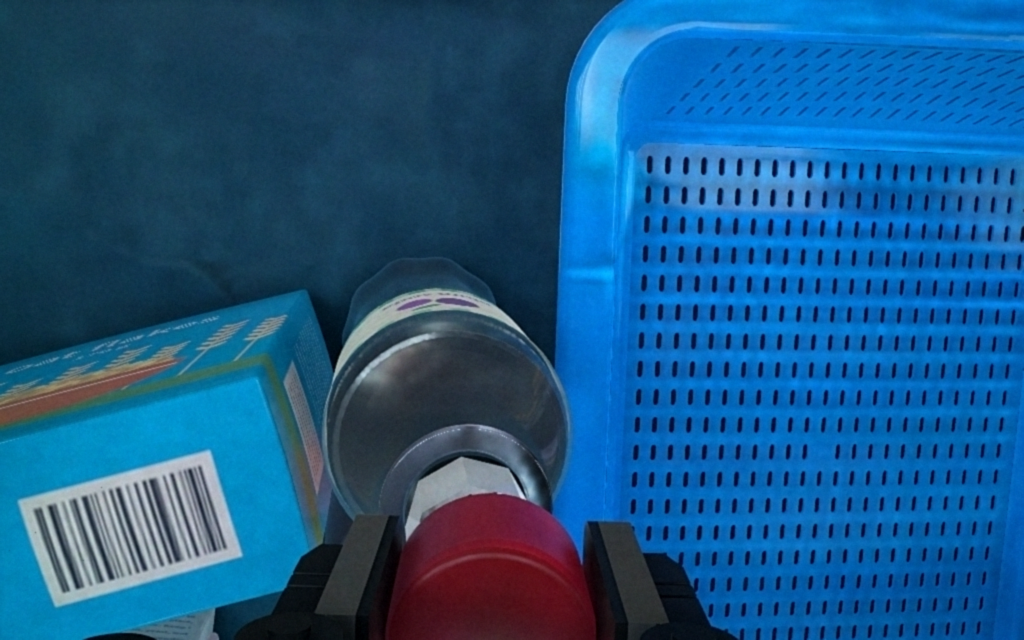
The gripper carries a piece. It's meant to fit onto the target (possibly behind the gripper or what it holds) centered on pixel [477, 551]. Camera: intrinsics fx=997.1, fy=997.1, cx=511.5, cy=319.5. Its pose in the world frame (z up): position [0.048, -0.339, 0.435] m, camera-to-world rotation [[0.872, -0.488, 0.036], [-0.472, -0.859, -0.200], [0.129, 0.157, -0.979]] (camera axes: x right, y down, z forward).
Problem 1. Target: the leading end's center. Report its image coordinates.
(489, 582)
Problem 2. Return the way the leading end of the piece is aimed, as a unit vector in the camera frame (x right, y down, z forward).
[-0.03, -0.16, 0.99]
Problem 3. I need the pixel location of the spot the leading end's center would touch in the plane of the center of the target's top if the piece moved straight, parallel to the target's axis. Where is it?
(479, 541)
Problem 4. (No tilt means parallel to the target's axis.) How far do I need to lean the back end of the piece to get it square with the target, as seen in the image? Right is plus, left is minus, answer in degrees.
5°
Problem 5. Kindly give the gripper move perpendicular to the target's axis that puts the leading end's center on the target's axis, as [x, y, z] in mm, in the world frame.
[-1.2, -1.5, 0.0]
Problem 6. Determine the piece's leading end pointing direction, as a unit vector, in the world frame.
[0.09, -0.04, -1.00]
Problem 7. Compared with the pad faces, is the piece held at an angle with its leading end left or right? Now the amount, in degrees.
Left, 1 deg
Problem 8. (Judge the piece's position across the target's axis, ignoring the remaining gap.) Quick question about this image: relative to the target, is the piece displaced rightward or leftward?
It's displaced rightward.
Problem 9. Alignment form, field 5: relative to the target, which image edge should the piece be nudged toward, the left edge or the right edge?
Left edge
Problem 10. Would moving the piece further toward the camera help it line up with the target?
No
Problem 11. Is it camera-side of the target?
Yes.
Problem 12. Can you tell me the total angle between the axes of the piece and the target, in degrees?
5 deg
